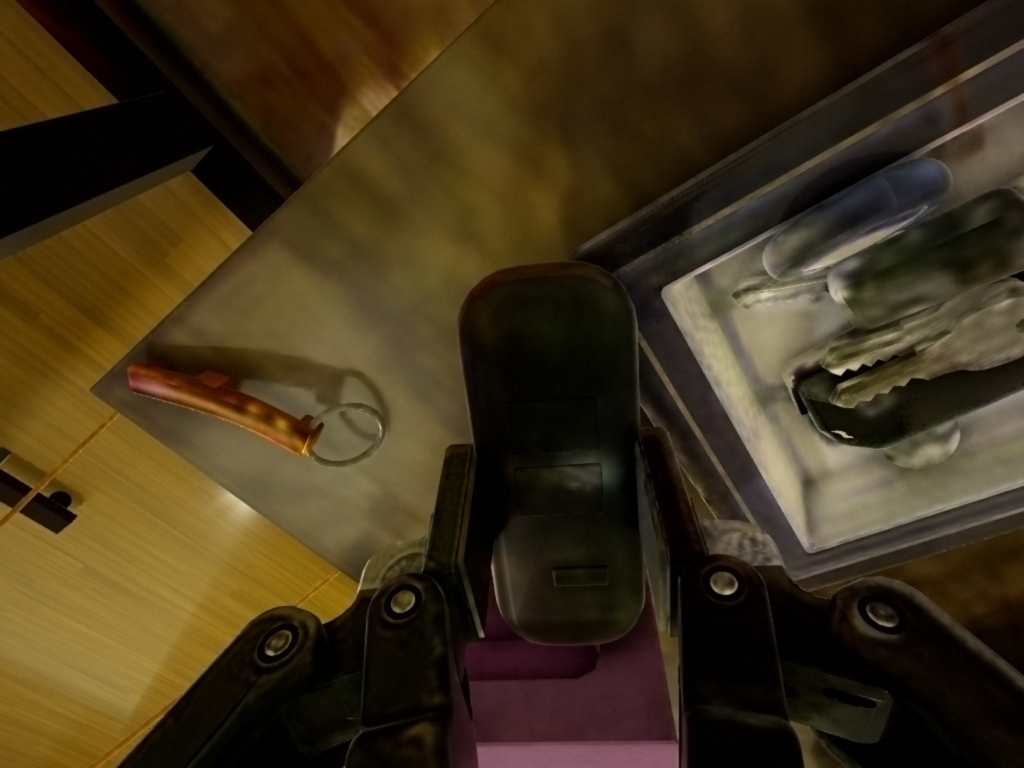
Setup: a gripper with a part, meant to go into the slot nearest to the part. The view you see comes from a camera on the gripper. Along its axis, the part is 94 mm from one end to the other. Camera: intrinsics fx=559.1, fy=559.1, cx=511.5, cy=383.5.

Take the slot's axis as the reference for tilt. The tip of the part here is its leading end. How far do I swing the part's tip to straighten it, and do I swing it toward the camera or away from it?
13°, away from the camera

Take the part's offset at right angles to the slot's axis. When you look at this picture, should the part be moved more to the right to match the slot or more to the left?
left

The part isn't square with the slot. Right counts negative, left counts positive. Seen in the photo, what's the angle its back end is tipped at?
-2°
